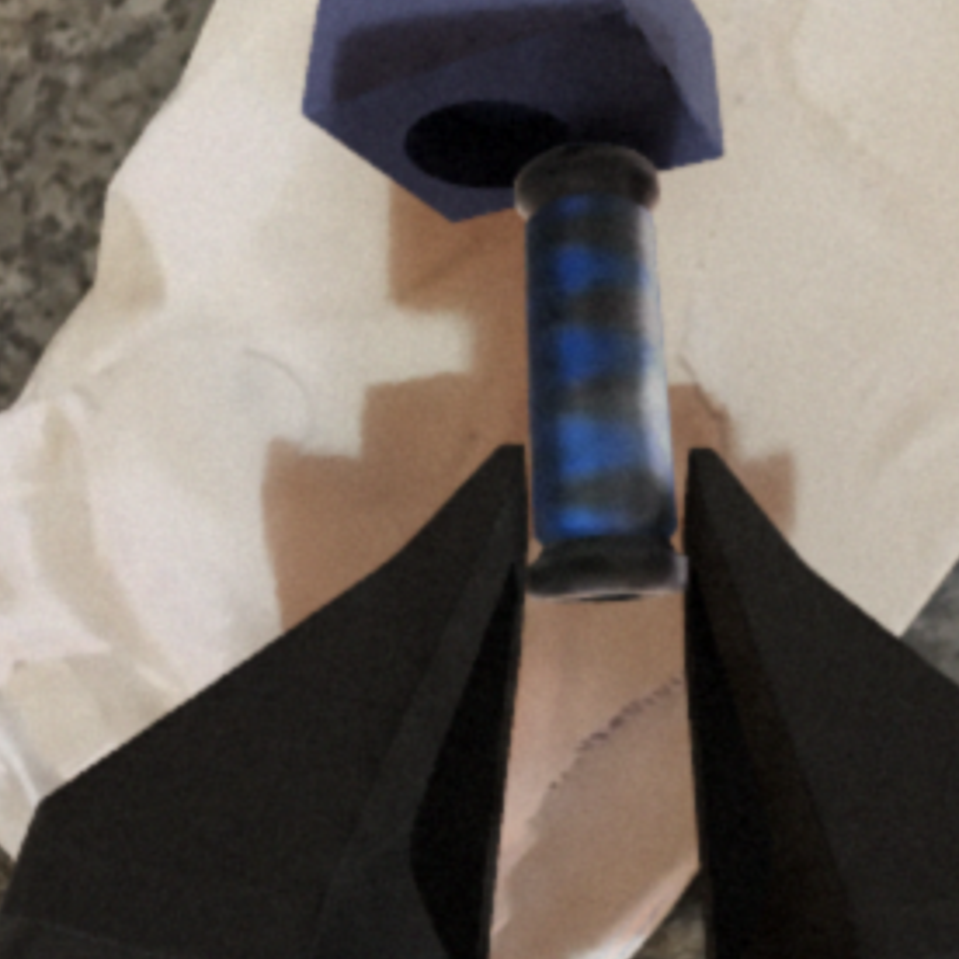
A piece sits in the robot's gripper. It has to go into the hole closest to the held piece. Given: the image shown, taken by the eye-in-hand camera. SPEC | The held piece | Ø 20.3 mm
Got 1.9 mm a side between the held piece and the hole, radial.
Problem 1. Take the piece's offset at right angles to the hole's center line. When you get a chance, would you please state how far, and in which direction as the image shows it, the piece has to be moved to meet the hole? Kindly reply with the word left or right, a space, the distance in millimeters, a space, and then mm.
left 13.7 mm
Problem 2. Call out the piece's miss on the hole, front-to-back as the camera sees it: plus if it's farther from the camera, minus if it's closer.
+3.6 mm
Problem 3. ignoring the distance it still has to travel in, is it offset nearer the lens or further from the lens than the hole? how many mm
further from the lens, 3.6 mm
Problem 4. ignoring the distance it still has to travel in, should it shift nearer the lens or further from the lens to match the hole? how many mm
nearer the lens, 3.6 mm
